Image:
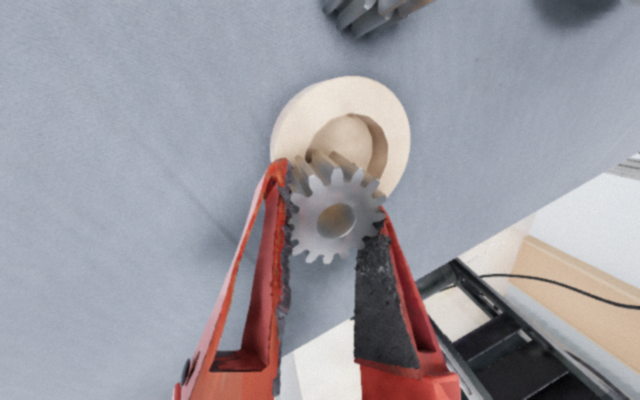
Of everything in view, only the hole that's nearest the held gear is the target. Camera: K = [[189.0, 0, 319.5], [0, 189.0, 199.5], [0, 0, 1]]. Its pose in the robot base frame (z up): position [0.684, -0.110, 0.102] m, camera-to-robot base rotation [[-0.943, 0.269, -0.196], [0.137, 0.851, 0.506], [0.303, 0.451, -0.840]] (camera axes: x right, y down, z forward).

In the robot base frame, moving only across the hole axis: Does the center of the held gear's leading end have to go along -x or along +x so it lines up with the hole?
-x
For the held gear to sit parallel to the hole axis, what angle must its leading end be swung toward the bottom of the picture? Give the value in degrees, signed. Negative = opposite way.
0
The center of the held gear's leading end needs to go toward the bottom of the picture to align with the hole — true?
no
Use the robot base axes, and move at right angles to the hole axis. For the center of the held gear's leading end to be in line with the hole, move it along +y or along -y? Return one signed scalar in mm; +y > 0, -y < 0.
-9.5
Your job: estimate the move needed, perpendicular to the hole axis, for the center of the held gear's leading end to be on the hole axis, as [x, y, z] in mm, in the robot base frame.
[-18.5, -9.5, 0.0]
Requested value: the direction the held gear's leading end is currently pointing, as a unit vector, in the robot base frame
[-0.02, 0.00, -1.00]
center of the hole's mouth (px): (348, 163)
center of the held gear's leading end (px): (318, 193)
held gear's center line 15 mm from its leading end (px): (328, 208)
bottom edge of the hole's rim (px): (345, 202)
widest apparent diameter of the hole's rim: 94 px
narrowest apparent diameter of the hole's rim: 79 px
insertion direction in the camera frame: [-0.30, -0.45, 0.84]
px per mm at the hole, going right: 1.9
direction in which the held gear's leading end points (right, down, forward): [-0.28, -0.46, 0.84]
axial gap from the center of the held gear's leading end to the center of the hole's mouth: 3.8 mm
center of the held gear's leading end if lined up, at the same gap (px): (352, 165)
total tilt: 1°
